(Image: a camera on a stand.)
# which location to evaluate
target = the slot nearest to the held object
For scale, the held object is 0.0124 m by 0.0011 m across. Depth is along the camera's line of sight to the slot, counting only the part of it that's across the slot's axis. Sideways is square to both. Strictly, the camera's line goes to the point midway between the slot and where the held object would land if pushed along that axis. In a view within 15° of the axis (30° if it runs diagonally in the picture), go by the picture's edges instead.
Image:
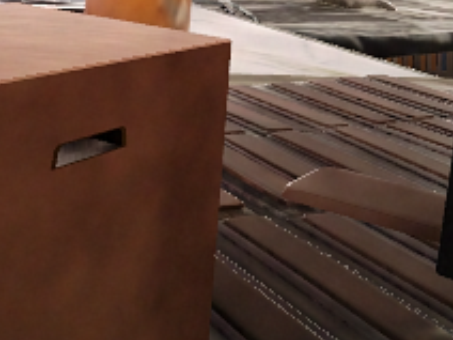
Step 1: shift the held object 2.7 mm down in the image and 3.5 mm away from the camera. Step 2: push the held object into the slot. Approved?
Yes. It's already straight, so go ahead.
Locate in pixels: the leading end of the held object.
x=300, y=178
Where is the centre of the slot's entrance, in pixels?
x=91, y=146
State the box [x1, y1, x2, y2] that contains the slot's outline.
[56, 129, 122, 166]
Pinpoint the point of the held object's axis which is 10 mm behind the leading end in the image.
x=390, y=202
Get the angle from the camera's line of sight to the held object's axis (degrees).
68°
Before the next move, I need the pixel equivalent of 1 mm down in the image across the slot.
8.0
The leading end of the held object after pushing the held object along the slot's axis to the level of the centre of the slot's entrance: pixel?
x=81, y=121
